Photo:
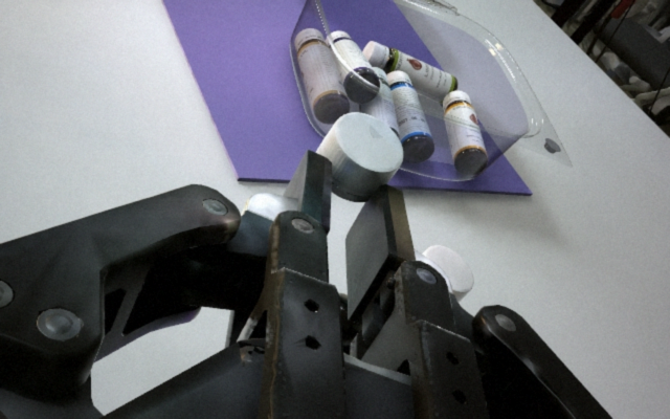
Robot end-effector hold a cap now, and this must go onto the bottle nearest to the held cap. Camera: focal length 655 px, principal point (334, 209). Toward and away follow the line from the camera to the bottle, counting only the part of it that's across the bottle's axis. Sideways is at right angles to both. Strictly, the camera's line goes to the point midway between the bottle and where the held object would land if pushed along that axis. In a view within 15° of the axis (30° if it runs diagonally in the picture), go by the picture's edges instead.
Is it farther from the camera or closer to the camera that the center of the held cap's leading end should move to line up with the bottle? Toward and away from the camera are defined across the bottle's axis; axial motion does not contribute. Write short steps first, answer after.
Bottom at (348, 171), bottle at (345, 314)
Gap along the axis ≈ 38.8 mm
Pushed straight on, it lands at (288, 255)
Its miss has a component of 10.8 px farther from the camera
Scale that way ≈ 2.17 px/mm
Offset = 10.8 / 2.17 = 5.0 mm
Answer: closer

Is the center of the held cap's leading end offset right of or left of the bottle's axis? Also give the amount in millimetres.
25.5 mm left

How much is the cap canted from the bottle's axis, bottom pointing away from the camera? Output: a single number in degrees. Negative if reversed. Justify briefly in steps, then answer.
Bottom at (348, 171)
10 mm back along its center line: (363, 149)
If it were straight, that would be at (365, 146)
The difference has a component of 3.0 px closer to the camera
At about 1.9 px/mm, that's 3.0 / 1.9 = 1.6 mm
Its top leans asin(1.6 / 10) = 9° that way, so its bottom points farther from the camera
Answer: 9
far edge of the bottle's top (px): (355, 299)
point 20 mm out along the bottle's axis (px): (378, 276)
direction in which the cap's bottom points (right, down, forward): [-0.42, 0.56, 0.72]
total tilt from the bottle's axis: 9°
